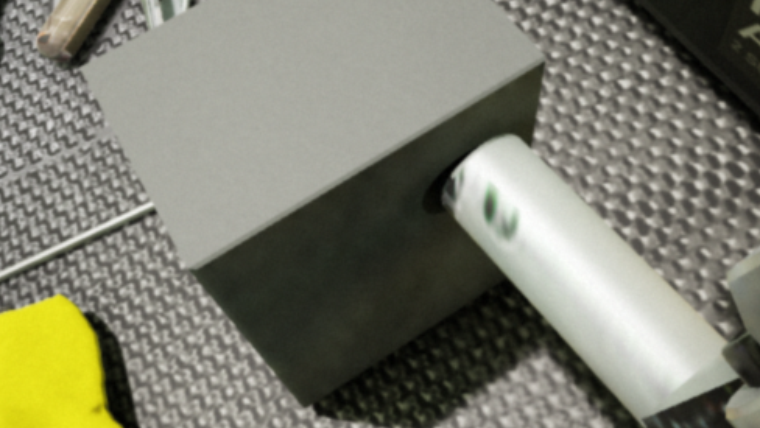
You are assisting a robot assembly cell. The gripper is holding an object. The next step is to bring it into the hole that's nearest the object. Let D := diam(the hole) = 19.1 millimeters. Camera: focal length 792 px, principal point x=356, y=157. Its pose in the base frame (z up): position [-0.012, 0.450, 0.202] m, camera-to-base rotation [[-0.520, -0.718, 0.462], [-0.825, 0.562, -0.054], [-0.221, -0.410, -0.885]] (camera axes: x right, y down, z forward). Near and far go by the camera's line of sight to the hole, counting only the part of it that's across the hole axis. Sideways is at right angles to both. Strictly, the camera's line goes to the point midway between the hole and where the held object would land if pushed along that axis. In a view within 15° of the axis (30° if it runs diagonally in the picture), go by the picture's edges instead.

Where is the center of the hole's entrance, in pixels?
x=467, y=178
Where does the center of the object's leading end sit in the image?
x=477, y=168
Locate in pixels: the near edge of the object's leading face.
x=467, y=154
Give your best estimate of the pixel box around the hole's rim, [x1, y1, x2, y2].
[421, 139, 511, 214]
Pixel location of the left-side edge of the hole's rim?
x=424, y=211
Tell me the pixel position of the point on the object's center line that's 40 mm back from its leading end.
x=656, y=354
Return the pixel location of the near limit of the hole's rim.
x=453, y=161
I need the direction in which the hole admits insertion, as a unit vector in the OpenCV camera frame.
[-0.52, -0.72, 0.46]
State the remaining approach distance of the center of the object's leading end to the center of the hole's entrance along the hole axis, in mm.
2 mm
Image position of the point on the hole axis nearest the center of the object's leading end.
x=472, y=184
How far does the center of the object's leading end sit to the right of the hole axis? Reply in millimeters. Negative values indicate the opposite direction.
2
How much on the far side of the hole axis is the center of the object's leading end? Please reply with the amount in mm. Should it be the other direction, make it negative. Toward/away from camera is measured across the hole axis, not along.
-4
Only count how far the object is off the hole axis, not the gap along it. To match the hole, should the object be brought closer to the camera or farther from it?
Farther
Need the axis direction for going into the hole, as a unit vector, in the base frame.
[1.00, 0.00, 0.00]
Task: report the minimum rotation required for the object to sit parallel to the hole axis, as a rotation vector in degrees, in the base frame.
[0, 2, -5]
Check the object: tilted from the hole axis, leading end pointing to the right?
no
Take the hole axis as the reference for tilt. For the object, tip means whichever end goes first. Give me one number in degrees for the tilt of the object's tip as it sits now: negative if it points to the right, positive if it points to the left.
+4°
